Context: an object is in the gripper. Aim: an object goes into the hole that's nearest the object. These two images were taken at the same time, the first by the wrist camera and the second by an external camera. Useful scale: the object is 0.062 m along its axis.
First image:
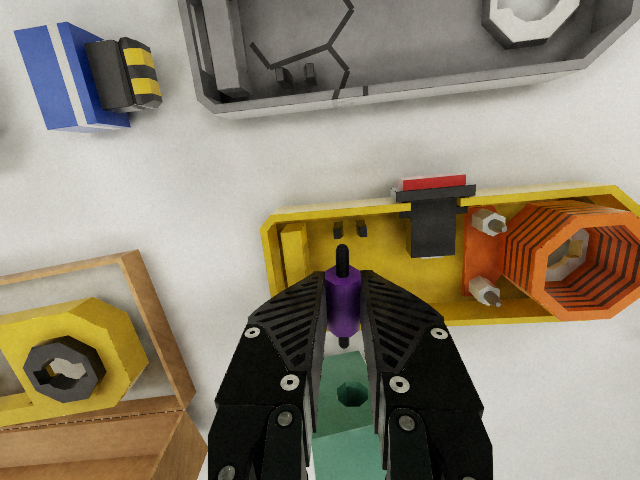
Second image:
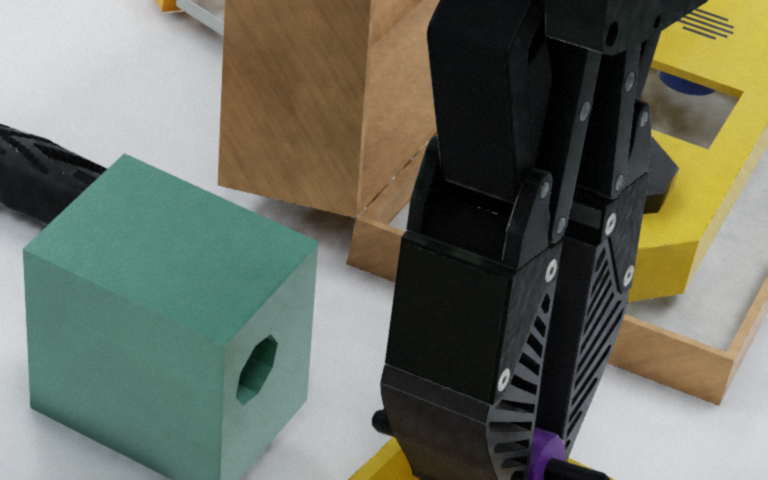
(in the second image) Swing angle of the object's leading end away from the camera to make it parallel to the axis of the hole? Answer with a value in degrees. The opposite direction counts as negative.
-10
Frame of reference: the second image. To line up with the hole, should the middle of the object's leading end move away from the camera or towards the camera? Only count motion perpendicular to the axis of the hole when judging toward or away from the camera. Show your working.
The second image: leading end at (375, 418), hole at (256, 369)
The first image: leading end at (344, 345), hole at (352, 393)
Let g be the gap along the axis, d the offset away from the second image's camera, and s the offset downward in the second image
s ≈ -1.8 mm
In the second image it looks 30.7 mm out along the axis: 0.94 g + 0.35 d = 30.7
In the first image it looks -2.4 mm across the axis (right is positive): -0.79 d + 0.61 s = -2.4
Solving: g = 32.0 mm, d = 1.6 mm
Answer: towards
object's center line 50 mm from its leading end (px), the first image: (342, 268)
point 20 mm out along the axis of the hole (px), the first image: (349, 364)
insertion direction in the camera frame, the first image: [0.09, 0.96, 0.28]
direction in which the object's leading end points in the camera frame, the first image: [0.05, 0.88, 0.48]
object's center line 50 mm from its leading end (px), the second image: (561, 473)
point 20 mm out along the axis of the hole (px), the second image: (326, 403)
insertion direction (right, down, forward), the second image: [-0.86, -0.39, 0.32]
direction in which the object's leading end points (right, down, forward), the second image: [-0.86, -0.22, 0.47]
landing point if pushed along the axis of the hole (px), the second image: (262, 364)
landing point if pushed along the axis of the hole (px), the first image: (348, 394)
